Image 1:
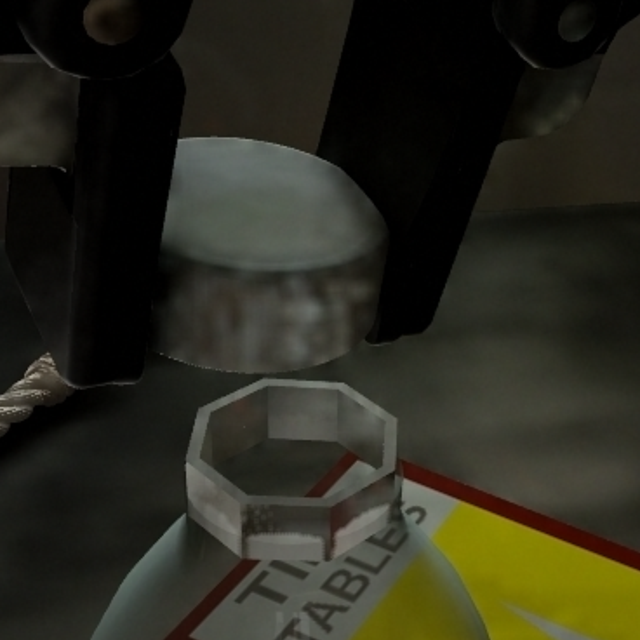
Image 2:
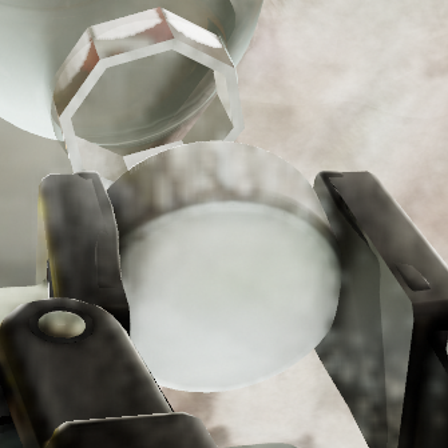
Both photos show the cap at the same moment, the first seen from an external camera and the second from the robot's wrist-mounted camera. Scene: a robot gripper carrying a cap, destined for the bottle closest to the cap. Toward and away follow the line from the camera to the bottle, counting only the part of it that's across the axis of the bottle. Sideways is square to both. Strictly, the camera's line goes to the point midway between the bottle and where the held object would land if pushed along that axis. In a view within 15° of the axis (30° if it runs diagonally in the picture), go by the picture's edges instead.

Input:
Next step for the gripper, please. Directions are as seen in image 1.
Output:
Swing the cap's back end 6° left, pivoting on its leading end. Move the cap 6.0 mm right and 5.3 mm closer to the camera. Then slide it straight on.
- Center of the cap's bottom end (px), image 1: (240, 293)
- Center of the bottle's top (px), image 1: (296, 438)
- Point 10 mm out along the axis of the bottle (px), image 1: (297, 367)
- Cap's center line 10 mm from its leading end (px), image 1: (248, 214)
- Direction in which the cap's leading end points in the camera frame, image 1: [-0.26, 0.78, 0.57]
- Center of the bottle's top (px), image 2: (152, 123)
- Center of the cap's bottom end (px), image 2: (202, 243)
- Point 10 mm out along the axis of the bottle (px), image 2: (170, 167)
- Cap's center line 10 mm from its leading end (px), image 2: (217, 292)
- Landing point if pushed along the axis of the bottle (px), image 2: (173, 168)
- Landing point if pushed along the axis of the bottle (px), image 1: (242, 410)

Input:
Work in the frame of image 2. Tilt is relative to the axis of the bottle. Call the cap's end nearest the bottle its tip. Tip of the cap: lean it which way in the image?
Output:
Left

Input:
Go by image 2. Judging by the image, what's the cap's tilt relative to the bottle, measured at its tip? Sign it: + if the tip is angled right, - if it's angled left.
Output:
3°
